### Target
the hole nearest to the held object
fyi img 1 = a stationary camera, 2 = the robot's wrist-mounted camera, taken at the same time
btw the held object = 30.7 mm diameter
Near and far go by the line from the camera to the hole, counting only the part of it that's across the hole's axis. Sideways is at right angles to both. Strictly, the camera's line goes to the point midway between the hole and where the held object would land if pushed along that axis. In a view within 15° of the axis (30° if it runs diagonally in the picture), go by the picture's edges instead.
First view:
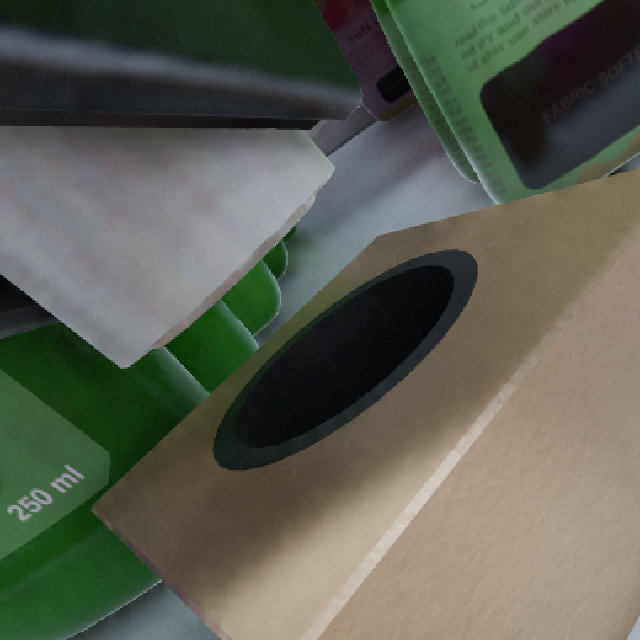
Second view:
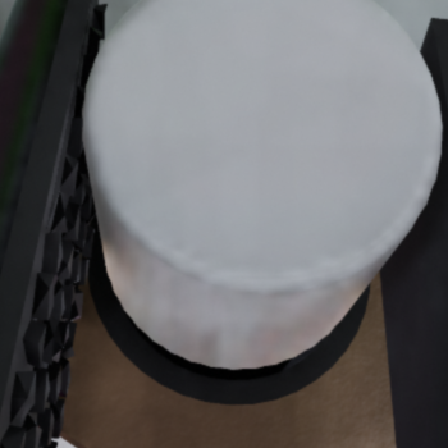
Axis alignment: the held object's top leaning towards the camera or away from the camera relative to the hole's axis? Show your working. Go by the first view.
If it were straight, the held object would be seen about 82° from end-on
It's seen about 87° from end-on
Its top leans 87 - 82 = 5° away from the camera, so its bottom points towards the camera
=> away
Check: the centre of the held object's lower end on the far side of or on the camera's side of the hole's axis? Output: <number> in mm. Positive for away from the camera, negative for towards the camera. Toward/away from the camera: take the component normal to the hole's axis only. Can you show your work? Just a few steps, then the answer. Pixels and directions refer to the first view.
The first view: bottom at [237, 271], hole at [342, 349]
The second view: bottom at [235, 241], hole at [233, 259]
Let g be the gap along the axis, d the offset away from the first view's camera, and s the offset to the right in the first view
s ≈ -3.1 mm
In the first view it looks 13.0 mm out along the axis: 0.95 g + 0.3 d + 0.01 s = 13.0
In the second view it looks -1.0 mm across the axis (right is positive): -0.94 d + 0.34 s = -1.0
Solving: g = 13.7 mm, d = -0.1 mm
=> -0.1
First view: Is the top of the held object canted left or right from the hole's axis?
left
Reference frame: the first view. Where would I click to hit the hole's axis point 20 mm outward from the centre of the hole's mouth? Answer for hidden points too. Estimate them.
[216, 202]
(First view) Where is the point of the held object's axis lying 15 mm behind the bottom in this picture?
[110, 151]
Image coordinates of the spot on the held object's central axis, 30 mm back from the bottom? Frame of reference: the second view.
[261, 132]
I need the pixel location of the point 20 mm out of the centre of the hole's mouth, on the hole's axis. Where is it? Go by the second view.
[267, 209]
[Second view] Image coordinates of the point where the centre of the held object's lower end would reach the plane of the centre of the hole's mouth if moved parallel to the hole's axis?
[215, 272]
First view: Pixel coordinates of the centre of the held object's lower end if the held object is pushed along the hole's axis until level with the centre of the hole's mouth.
[322, 365]
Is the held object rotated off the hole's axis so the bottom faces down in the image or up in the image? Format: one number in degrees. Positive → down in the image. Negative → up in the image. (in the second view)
0
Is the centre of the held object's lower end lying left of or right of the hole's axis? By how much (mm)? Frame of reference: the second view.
left, 2.4 mm
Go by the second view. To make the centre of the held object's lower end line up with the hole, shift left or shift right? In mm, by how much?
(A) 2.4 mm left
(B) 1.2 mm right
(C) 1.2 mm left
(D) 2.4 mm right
D
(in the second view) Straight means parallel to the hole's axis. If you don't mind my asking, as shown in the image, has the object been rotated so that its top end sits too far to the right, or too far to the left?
Its top end sits 7° too far to the left.
